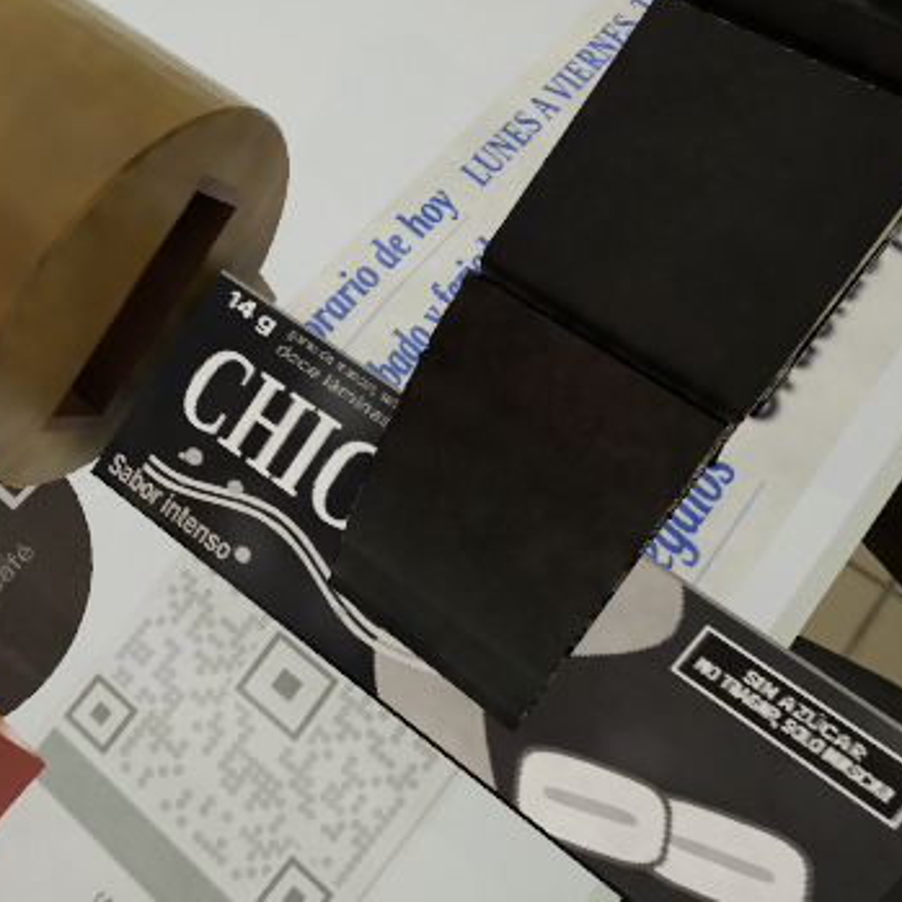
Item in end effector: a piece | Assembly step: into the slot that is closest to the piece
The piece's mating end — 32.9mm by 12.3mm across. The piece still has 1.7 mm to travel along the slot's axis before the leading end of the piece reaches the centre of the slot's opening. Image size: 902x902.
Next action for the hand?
Tilt the piece's back end 3.1 degrees away from the camera, pivoting on its leading end. Turn it 8.8 degrees counterclockwise, as seen from its back end. Move the piece 4.9 mm up in the image and 16.1 mm toward the camera. Then guide it straight in.
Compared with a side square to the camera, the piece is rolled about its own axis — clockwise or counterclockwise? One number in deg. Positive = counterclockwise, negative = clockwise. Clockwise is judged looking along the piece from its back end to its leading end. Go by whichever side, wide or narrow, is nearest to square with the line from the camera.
4.9
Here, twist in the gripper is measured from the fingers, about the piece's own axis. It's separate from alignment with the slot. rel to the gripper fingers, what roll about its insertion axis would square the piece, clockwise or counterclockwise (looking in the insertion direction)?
counterclockwise
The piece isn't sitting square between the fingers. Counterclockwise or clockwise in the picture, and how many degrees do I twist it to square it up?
Counterclockwise, 10.6°
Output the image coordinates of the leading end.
(167, 375)
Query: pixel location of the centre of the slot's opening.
(145, 310)
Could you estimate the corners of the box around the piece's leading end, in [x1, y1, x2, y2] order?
[83, 267, 248, 474]
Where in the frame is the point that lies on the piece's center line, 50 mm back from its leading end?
(471, 600)
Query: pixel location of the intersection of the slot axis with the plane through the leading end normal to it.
(155, 318)
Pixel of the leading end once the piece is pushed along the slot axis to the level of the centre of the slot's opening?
(158, 368)
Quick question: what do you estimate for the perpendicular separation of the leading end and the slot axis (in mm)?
16.9 mm
